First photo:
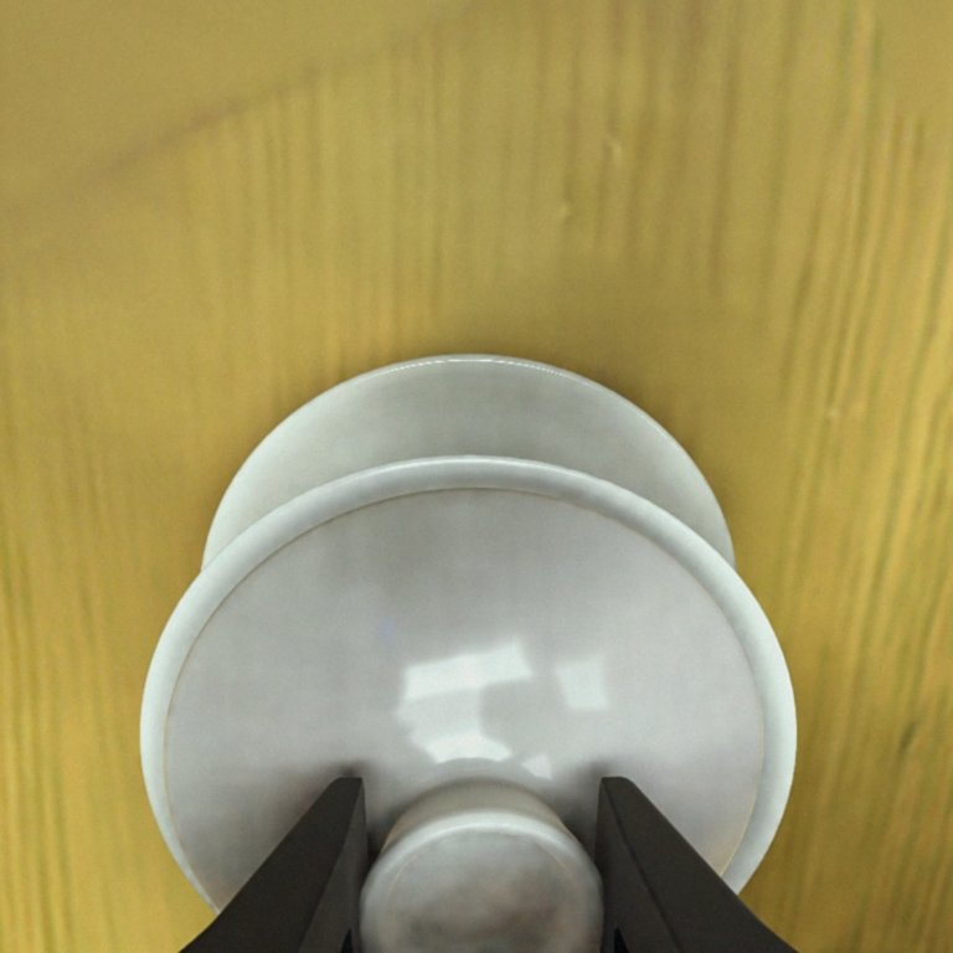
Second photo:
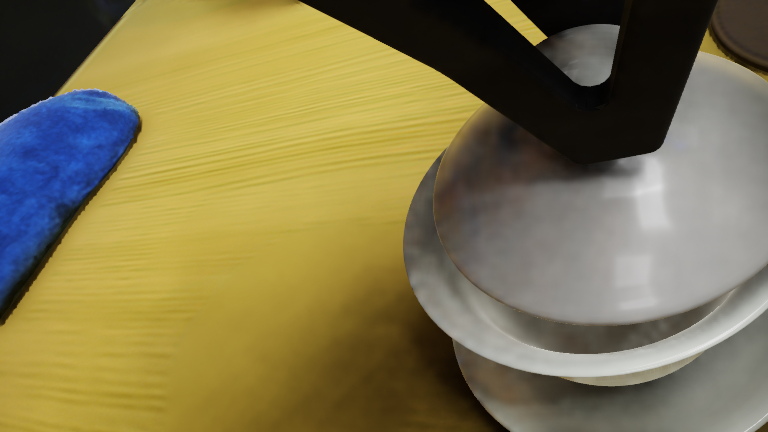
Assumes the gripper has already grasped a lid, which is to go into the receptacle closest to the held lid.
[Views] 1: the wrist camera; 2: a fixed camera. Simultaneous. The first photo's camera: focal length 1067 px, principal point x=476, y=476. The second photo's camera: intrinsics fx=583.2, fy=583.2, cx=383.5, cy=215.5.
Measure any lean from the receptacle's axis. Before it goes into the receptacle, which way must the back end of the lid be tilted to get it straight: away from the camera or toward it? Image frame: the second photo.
The back end must be tilted 3° away from the camera.
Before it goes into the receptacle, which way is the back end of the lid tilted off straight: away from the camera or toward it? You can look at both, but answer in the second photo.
The back end is tilted 3° toward the camera.
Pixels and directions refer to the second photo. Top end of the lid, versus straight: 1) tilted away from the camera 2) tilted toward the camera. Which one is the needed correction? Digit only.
1
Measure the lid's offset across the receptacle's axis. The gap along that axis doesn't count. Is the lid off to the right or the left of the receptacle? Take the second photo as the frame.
It's off to the right.
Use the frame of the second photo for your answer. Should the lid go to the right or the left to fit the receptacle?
It should go to the left.
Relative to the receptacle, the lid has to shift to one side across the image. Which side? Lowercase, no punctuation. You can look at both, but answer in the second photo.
left
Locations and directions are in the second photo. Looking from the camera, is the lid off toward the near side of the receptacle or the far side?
Near side
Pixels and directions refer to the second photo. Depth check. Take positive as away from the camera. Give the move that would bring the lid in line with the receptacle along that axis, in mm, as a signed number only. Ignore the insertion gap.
+1
